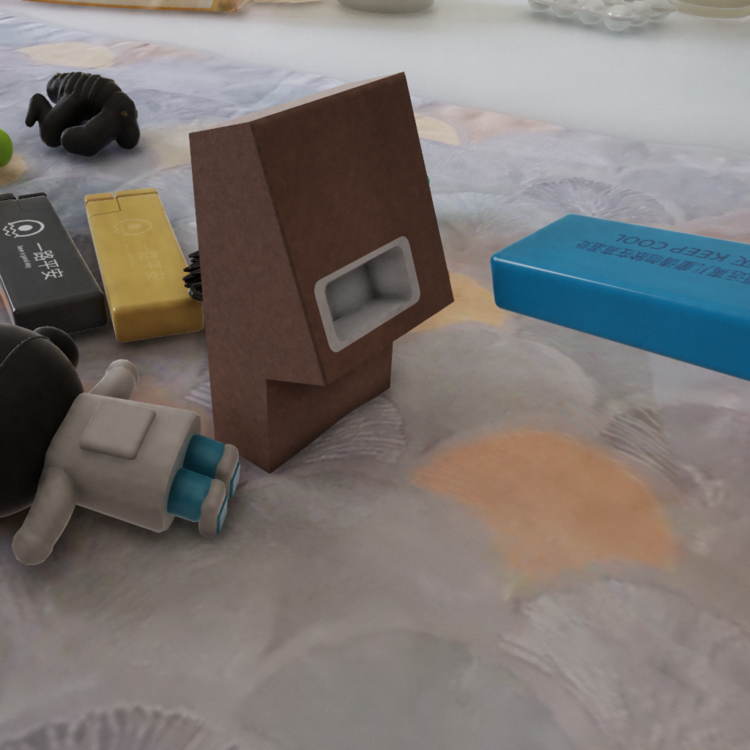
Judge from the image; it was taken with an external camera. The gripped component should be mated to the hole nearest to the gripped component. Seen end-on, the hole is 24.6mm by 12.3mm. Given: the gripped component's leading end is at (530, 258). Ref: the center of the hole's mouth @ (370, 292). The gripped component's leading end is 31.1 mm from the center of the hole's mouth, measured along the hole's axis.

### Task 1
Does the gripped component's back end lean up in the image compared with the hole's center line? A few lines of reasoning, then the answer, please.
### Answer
Leading end at (530, 258)
30 mm back along its center line: (674, 291)
If it were straight, that would be at (690, 255)
The difference has a component of 35.9 px down in the image
At about 6.21 px/mm, that's 35.9 / 6.21 = 5.8 mm
Its back end leans asin(5.8 / 30) = 11° that way, so its leading end points up in the image
Answer: No
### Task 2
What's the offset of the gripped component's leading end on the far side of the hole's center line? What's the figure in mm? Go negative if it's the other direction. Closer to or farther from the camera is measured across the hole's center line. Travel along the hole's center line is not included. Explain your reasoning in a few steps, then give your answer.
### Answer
Leading end at (530, 258), hole at (370, 292)
Gap along the axis ≈ 31.1 mm
Pushed straight in, it lands at (403, 260)
Its miss has a component of 32.6 px farther from the camera
Scale that way ≈ 3.18 px/mm
Offset = 32.6 / 3.18 = 10.3 mm
Answer: 10.3
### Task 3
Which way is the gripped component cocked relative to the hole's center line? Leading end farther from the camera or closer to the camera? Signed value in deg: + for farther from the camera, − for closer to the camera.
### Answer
7
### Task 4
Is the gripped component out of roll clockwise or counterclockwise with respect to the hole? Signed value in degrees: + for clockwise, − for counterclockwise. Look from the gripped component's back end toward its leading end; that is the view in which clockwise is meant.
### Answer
-3
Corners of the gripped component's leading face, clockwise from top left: (485, 254), (568, 209), (571, 262), (491, 309)
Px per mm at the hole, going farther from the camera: 3.3
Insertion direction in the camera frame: [-0.74, -0.08, 0.67]
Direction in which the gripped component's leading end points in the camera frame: [-0.64, -0.28, 0.71]
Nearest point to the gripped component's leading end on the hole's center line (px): (499, 294)
